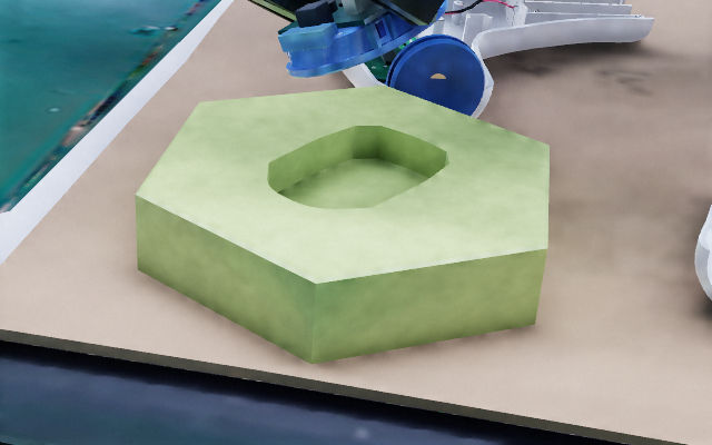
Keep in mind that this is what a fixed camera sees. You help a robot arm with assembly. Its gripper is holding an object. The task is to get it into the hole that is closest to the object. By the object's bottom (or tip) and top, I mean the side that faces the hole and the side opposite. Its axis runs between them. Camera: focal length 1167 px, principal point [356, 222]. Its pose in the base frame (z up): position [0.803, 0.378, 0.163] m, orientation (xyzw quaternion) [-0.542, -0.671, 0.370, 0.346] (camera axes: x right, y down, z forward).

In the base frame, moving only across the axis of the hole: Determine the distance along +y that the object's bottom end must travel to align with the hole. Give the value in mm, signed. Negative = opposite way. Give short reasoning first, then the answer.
Move right ≈ -1.3 mm, along [-0.14, 0.99, 0.00]
Move to the far side ≈ -2.9 mm, along [-0.99, -0.14, 0.00]
y: -1.3 × 0.99 + -2.9 × -0.14 = -0.9 mm
Final answer: -0.9
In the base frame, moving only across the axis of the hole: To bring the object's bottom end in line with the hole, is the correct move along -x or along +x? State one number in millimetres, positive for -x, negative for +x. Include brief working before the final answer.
Move right ≈ -1.3 mm, along [-0.14, 0.99, 0.00]
Move to the far side ≈ -2.9 mm, along [-0.99, -0.14, 0.00]
x: -1.3 × -0.14 + -2.9 × -0.99 = 3.1 mm
Final answer: -3.1
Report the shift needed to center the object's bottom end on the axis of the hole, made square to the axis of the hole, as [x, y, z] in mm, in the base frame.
[3.0, -0.9, 0.0]
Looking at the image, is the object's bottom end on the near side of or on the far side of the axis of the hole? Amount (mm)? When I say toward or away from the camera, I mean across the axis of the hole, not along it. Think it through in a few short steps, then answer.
Bottom at [370, 45], hole at [356, 166]
Gap along the axis ≈ 31.8 mm
Pushed straight in, it lands at [361, 161]
Its miss has a component of 4.9 px to the far side
Scale that way ≈ 1.72 px/mm
Offset = 4.9 / 1.72 = 2.8 mm
Final answer: far side, 2.8 mm
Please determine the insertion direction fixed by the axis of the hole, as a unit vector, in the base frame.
[0.00, 0.00, -1.00]
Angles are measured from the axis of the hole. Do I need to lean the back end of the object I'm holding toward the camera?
Yes.
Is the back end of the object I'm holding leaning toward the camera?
No.
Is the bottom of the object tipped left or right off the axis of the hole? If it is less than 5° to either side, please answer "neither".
right
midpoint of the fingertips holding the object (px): [335, 5]
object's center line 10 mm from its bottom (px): [357, 7]
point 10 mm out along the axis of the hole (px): [358, 130]
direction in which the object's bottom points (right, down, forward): [0.31, 0.88, 0.36]
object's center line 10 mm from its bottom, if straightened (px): [373, 6]
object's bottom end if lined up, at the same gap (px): [364, 49]
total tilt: 23°
